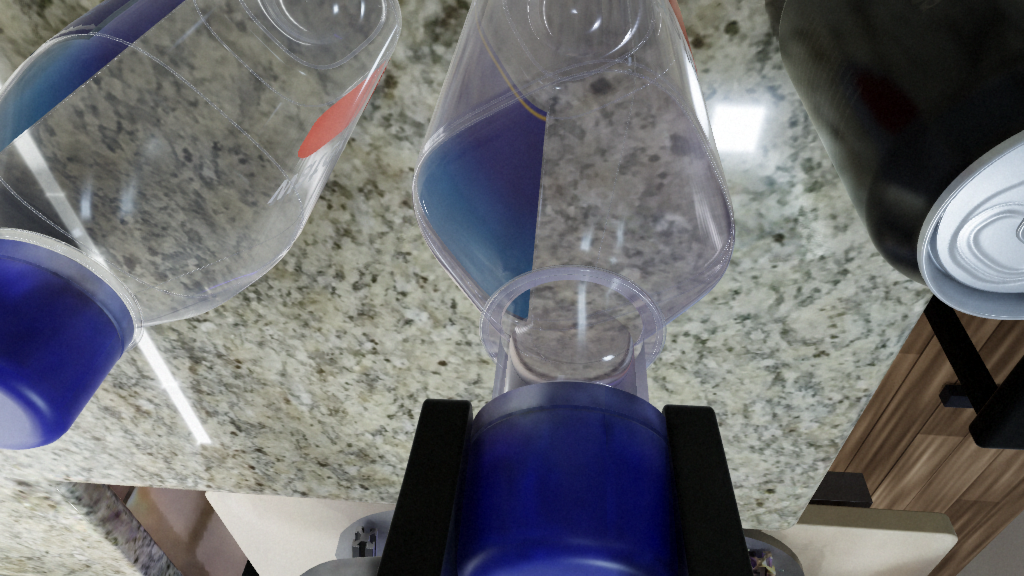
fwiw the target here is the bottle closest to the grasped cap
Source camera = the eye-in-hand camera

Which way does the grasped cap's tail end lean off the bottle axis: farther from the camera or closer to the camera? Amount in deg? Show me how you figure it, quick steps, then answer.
Leading end at (570, 437)
20 mm back along its center line: (568, 570)
If it were straight, that would be at (567, 567)
The difference has a component of 4.0 px farther from the camera
At about 3.24 px/mm, that's 4.0 / 3.24 = 1.2 mm
Its tail end leans asin(1.2 / 20) = 3° that way, so its leading end points closer to the camera
So: farther, 3°
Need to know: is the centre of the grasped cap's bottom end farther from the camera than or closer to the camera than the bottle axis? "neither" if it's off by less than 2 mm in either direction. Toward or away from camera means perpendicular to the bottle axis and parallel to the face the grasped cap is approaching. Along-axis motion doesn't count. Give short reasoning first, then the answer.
Leading end at (570, 437), bottle at (569, 426)
Gap along the axis ≈ 2.3 mm
Pushed straight on, it lands at (570, 424)
Its miss has a component of 1.5 px closer to the camera
Scale that way ≈ 3.7 px/mm
Offset = 1.5 / 3.7 = 0.4 mm
So: neither
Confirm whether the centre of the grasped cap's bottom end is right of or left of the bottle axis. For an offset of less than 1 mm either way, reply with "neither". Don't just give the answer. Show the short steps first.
Leading end at (570, 437), bottle at (569, 426)
Gap along the axis ≈ 2.3 mm
Pushed straight on, it lands at (570, 424)
Its miss has a component of 1.6 px right
Scale that way ≈ 6.41 px/mm
Offset = 1.6 / 6.41 = 0.2 mm
So: neither
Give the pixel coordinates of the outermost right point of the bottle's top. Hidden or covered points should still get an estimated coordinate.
(651, 429)
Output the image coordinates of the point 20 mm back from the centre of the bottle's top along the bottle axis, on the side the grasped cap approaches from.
(566, 551)
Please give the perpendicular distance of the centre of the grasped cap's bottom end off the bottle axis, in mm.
0.5 mm
